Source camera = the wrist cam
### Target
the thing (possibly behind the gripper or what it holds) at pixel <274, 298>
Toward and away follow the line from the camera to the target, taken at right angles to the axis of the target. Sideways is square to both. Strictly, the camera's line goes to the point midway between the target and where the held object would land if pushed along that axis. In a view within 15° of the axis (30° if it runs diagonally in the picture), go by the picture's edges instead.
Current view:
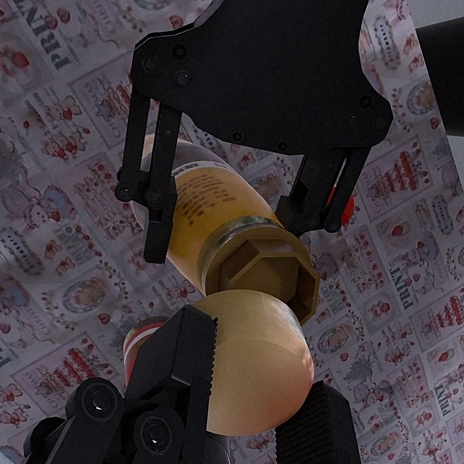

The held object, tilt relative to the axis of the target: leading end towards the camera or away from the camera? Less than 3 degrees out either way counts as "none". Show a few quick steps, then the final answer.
Leading end at (236, 343)
10 mm back along its center line: (240, 372)
If it were straight, that would be at (246, 365)
The difference has a component of 3.1 px away from the camera
At about 3.5 px/mm, that's 3.1 / 3.5 = 0.9 mm
Its back end leans asin(0.9 / 10) = 5° that way, so its leading end points towards the camera
Answer: towards
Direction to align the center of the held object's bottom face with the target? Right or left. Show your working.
Leading end at (236, 343), target at (274, 298)
Gap along the axis ≈ 9.0 mm
Pushed straight on, it lands at (227, 326)
Its miss has a component of 54.6 px left
Scale that way ≈ 3.61 px/mm
Offset = 54.6 / 3.61 = 15.1 mm
Answer: right
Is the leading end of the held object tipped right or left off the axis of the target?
right
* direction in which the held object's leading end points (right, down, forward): [-0.09, -0.46, 0.88]
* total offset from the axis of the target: 15.2 mm
